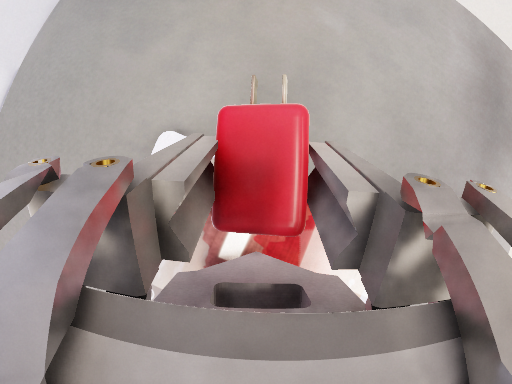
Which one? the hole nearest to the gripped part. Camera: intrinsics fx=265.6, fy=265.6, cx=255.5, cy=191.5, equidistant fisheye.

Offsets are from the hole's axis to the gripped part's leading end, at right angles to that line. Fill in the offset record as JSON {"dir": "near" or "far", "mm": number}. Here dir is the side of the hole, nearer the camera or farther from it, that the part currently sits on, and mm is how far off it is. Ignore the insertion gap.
{"dir": "far", "mm": 3.8}

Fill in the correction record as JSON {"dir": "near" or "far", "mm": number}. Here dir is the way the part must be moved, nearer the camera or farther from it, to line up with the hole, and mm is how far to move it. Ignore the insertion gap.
{"dir": "near", "mm": 3.8}

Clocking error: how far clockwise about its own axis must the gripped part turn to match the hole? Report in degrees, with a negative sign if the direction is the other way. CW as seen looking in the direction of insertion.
-13.2

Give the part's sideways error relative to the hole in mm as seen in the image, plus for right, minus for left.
-0.8 mm

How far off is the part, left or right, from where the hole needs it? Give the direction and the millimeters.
0.8 mm left

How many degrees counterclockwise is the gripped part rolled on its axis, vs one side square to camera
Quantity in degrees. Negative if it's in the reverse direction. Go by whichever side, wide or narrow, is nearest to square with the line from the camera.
-11.1

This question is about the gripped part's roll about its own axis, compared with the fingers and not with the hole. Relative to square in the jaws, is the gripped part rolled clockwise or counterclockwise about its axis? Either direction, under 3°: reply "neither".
Clockwise
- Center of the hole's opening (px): [259, 294]
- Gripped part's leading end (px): [259, 231]
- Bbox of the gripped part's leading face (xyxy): [210, 225, 303, 239]
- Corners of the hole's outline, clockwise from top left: [216, 281], [301, 283], [314, 307], [206, 306]
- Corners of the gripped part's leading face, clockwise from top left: [210, 232], [228, 225], [303, 230], [300, 239]
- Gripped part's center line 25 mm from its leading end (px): [262, 168]
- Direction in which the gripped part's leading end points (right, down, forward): [-0.04, 1.00, 0.02]
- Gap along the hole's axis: 25.4 mm
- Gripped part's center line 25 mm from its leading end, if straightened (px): [261, 168]
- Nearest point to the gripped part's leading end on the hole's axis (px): [261, 233]
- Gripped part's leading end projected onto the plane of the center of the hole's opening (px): [258, 291]
